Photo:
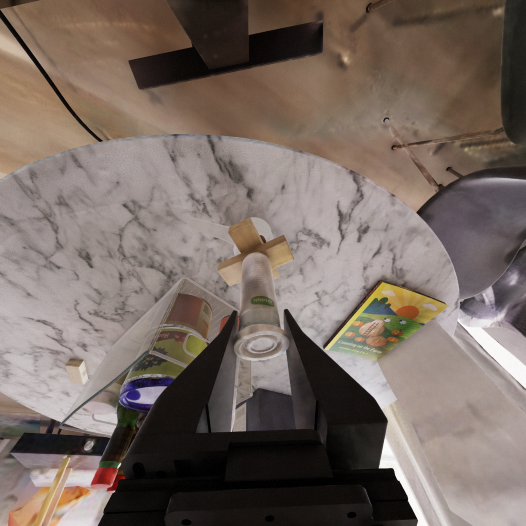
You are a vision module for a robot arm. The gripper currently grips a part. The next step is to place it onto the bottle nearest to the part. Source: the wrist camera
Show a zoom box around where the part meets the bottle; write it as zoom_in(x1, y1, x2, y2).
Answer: zoom_in(210, 270, 310, 370)
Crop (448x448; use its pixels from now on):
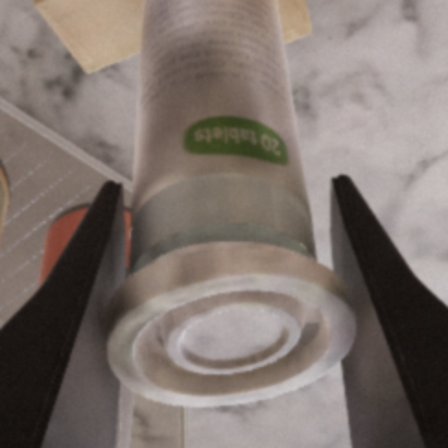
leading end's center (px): (229, 302)
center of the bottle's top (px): (224, 286)
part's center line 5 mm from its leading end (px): (230, 335)
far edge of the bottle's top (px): (227, 343)
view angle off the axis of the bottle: 54 degrees
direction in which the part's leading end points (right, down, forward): [-0.03, -0.60, 0.80]
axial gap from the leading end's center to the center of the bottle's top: 4.1 mm
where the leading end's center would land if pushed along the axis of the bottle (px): (228, 277)
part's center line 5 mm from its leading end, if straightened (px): (231, 334)
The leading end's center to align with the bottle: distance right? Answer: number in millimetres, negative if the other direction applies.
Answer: -0.6
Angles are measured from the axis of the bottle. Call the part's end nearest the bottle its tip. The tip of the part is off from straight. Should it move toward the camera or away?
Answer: away
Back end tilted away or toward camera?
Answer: away
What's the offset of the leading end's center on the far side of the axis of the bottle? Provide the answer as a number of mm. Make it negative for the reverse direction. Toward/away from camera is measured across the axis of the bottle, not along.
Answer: -2.1
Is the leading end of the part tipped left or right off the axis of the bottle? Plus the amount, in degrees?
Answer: 2 degrees right
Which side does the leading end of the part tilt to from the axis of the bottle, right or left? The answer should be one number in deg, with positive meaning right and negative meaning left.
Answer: 2
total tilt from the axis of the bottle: 3 degrees
